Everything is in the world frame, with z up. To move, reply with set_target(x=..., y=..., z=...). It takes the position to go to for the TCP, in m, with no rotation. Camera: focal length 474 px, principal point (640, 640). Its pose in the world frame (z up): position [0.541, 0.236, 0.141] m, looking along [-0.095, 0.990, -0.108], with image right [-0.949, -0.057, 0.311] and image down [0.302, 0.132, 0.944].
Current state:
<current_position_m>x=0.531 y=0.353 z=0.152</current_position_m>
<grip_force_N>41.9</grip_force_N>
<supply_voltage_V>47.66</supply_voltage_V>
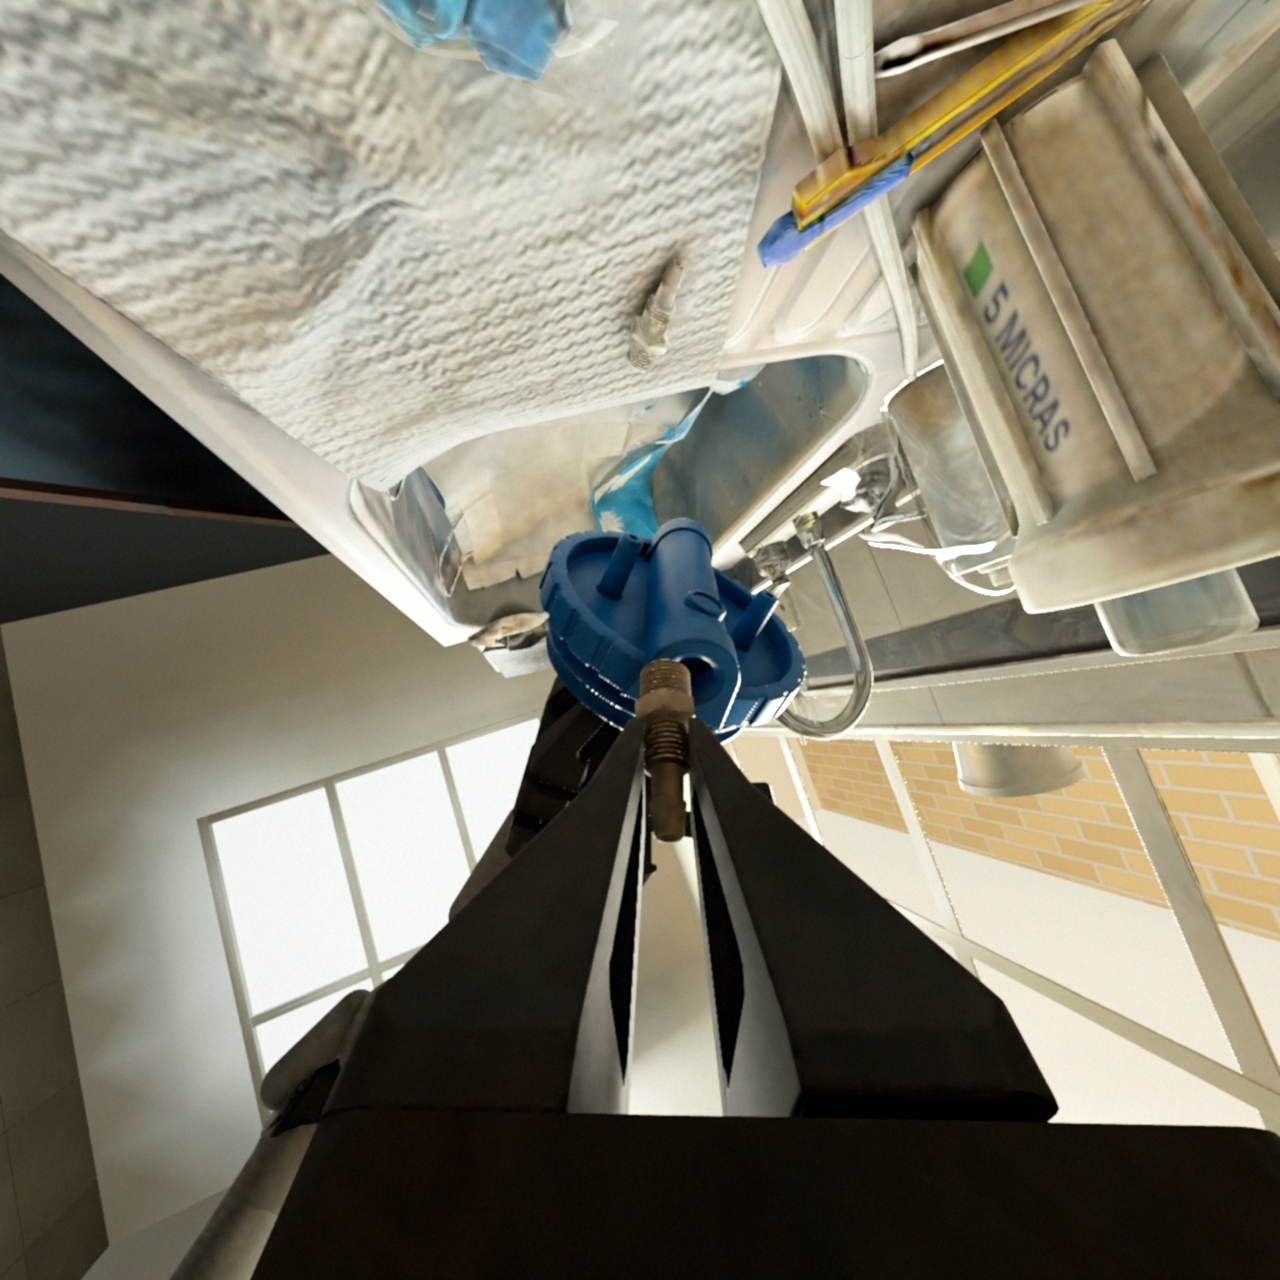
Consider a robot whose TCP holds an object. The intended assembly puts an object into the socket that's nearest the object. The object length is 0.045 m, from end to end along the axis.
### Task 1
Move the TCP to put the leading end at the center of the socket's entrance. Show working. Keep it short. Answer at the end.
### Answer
Now at x=0.531 y=0.353 z=0.152
Move by x=-0.008 y=0.010 z=0.004
x: 0.531 - 0.008 = 0.523
y: 0.353 + 0.010 = 0.363
z: 0.152 + 0.004 = 0.156
Final answer: set_target(x=0.523, y=0.363, z=0.156)
